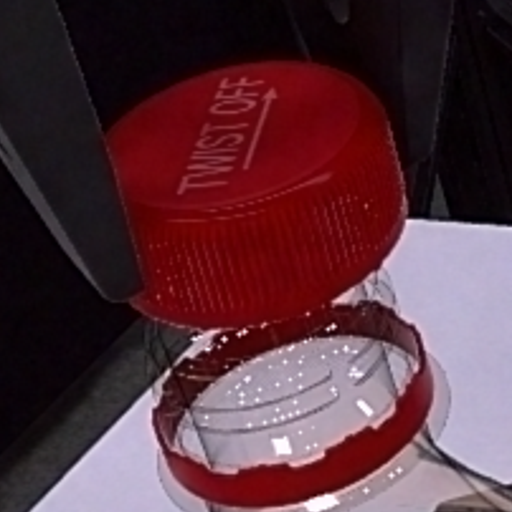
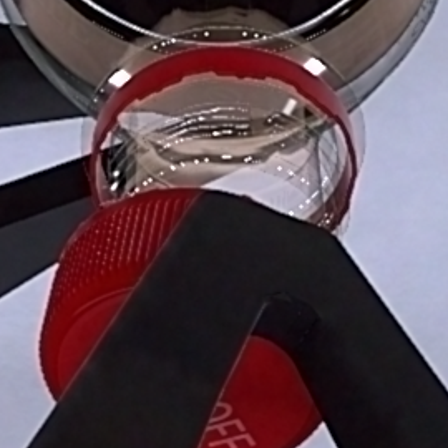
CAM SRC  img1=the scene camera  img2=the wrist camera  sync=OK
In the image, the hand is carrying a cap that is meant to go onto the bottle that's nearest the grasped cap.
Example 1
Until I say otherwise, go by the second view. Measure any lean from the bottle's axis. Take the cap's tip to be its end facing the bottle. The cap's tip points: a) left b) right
b
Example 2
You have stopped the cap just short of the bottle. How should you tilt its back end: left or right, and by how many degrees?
Right, 7°
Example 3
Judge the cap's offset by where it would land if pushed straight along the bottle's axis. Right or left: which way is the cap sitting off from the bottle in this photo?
left
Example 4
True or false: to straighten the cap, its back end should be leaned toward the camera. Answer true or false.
false
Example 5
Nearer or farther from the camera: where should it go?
nearer
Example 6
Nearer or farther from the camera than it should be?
farther
